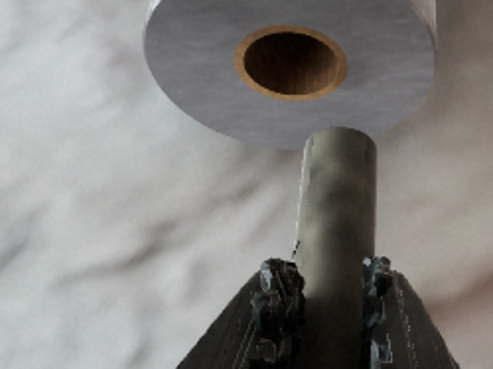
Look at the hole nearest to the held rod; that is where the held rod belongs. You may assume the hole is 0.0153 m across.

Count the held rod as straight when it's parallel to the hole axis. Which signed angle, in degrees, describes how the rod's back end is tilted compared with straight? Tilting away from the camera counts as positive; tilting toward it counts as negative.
-2°
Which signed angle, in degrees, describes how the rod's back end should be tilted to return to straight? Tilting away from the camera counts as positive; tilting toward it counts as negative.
+2°
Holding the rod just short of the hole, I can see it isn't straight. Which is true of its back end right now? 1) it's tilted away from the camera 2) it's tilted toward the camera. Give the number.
2
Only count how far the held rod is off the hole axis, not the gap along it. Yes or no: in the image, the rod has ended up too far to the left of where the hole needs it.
No
